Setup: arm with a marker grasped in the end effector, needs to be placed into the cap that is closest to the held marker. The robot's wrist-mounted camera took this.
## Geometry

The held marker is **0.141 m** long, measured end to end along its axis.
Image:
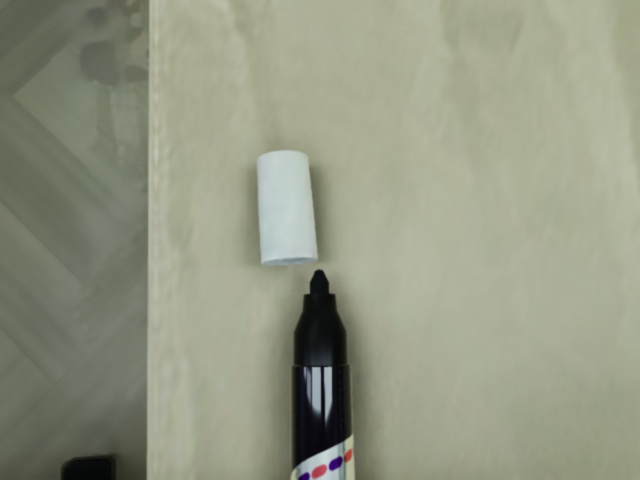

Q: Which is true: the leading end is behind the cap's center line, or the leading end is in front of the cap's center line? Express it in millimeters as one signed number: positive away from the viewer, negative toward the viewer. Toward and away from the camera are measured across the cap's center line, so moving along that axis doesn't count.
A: -2

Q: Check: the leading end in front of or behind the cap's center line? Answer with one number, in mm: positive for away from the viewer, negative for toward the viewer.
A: -2

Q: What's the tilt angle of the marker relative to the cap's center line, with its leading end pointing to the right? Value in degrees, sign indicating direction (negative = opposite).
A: 4

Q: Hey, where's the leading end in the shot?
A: (319, 269)

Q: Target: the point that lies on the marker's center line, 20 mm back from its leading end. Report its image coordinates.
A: (320, 350)

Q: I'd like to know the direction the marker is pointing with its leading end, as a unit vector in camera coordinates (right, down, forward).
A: [-0.02, -0.98, 0.19]

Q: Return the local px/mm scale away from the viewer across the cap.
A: 0.5

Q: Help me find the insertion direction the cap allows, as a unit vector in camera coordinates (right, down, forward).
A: [-0.08, -0.98, 0.16]

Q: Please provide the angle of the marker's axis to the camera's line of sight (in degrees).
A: 82

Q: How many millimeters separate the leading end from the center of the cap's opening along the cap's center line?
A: 3 mm

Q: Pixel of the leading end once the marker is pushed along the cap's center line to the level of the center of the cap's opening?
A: (318, 258)

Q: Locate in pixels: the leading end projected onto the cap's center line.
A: (290, 272)

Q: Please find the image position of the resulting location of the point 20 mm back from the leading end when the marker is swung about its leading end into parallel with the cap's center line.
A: (325, 350)

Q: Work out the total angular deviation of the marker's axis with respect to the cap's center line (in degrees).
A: 4
